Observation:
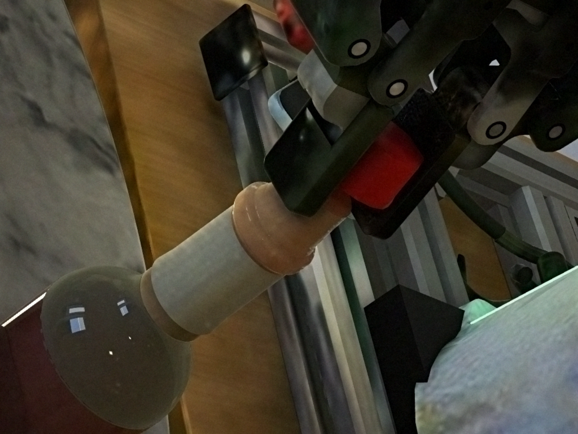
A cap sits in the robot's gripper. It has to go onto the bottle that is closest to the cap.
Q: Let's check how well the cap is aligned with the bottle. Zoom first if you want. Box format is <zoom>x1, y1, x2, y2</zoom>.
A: <zoom>270, 100, 430, 260</zoom>
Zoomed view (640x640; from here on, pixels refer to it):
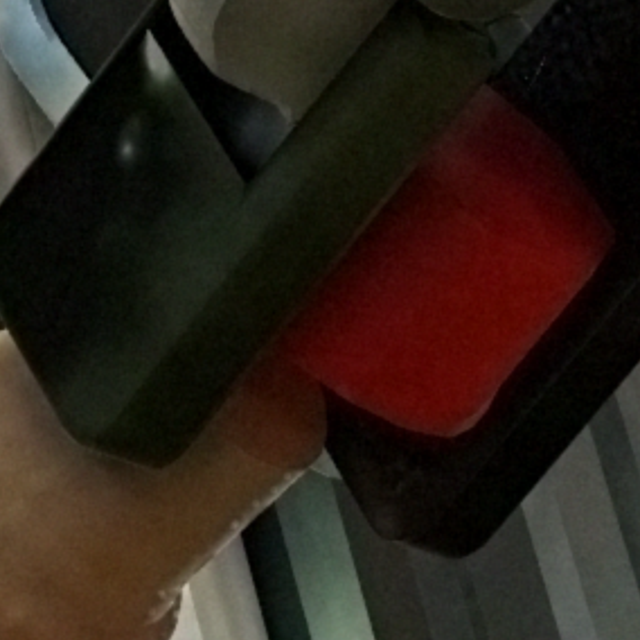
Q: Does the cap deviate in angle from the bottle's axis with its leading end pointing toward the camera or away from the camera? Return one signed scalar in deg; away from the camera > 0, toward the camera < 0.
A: -7
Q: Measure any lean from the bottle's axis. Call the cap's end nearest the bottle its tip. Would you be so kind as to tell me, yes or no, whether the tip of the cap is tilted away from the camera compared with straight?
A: No
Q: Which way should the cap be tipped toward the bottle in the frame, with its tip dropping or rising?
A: rising
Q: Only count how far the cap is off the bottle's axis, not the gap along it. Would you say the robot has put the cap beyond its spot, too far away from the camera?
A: Yes
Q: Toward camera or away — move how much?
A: 2.3 mm toward the camera.
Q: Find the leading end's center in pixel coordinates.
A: (330, 309)
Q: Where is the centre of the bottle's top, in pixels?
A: (236, 353)
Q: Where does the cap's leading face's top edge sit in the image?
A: (191, 189)
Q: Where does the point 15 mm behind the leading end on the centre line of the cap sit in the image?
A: (468, 139)
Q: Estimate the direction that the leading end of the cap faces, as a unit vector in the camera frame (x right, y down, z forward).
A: [-0.58, 0.72, 0.38]
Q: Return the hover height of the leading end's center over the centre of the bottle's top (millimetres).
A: 6.3 mm
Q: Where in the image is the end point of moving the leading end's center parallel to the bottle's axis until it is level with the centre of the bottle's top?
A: (261, 360)
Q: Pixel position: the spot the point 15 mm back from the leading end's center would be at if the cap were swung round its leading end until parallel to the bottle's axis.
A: (498, 186)
